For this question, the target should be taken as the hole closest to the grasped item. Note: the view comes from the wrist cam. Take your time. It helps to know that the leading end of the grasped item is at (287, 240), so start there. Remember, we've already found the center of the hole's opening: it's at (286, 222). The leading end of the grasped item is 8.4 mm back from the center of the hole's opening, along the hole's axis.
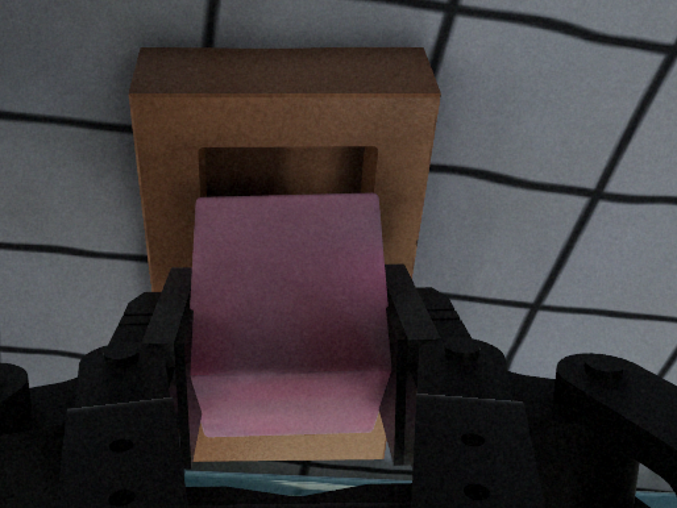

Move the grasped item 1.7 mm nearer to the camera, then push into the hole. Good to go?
No. That move goes the wrong way. Tilt the grasped item's rear end 21 degrees nearer to the camera, pivoting on its leading end. Shift the grasped item 1.7 mm further from the camera. Then guide it straight in.
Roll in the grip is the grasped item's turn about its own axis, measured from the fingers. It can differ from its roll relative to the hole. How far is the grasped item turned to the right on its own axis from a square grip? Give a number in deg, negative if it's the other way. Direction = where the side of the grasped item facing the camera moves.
0
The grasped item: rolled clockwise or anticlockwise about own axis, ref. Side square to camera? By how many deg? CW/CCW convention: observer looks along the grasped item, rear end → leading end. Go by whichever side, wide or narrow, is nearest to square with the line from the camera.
0 degrees
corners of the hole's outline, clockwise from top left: (196, 146), (378, 146), (363, 287), (205, 288)
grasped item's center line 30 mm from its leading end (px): (291, 384)
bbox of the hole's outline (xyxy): [196, 146, 378, 288]
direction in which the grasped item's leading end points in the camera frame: [-0.02, -0.86, 0.51]
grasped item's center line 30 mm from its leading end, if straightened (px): (292, 351)
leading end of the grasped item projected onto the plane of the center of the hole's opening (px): (286, 215)
